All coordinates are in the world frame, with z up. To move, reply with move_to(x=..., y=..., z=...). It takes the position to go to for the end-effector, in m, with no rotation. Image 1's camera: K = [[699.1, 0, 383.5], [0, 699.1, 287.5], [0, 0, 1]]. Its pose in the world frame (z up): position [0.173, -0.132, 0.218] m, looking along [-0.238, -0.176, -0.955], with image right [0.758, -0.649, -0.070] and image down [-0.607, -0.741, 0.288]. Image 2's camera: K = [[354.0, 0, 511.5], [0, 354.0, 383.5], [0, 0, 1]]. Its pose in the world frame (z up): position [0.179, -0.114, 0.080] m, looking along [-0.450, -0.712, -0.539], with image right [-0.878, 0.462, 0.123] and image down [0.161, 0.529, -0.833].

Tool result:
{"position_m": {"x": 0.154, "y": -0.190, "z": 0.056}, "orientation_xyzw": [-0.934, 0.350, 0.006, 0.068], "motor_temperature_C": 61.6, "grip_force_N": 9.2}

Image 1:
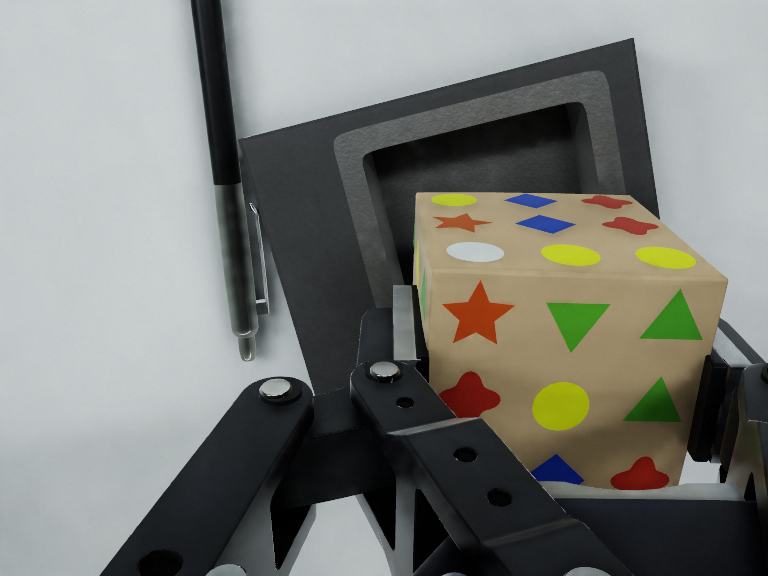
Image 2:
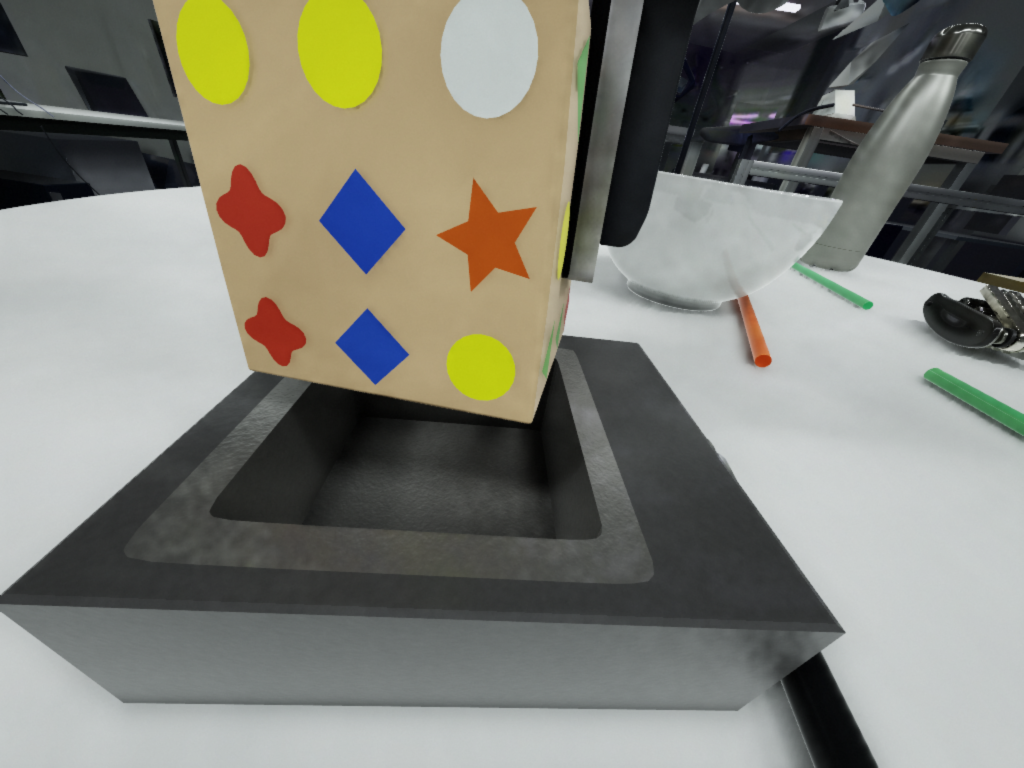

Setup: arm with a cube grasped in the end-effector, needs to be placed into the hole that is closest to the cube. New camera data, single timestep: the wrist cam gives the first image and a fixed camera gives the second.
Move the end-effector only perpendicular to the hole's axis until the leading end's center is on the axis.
move_to(x=0.158, y=-0.176, z=0.056)
